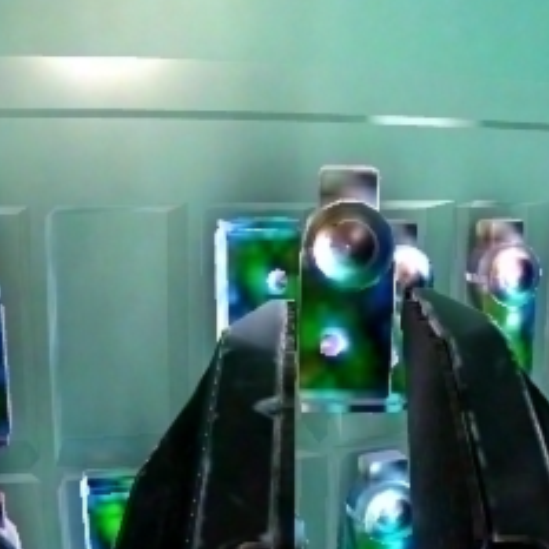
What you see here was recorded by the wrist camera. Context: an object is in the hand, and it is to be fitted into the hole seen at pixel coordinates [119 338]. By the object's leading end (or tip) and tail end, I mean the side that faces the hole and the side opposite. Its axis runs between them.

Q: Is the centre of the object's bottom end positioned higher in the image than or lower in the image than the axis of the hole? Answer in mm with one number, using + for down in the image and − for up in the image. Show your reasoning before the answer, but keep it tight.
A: Leading end at [344, 282], hole at [119, 338]
Gap along the axis ≈ 15.9 mm
Pushed straight in, it lands at [304, 269]
Its miss has a component of 60.8 px up in the image
Scale that way ≈ 6.33 px/mm
Offset = 60.8 / 6.33 = 9.6 mm
So: -9.6

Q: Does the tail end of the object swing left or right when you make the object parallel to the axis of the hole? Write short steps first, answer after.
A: Leading end at [344, 282]
10 mm back along its center line: [349, 299]
If it were straight, that would be at [376, 293]
The difference has a component of 24.7 px left
At about 6.99 px/mm, that's 24.7 / 6.99 = 3.5 mm
Its tail end leans asin(3.5 / 10) = 20° that way, so its leading end points right
So: right

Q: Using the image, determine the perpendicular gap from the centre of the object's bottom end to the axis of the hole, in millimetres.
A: 31.4
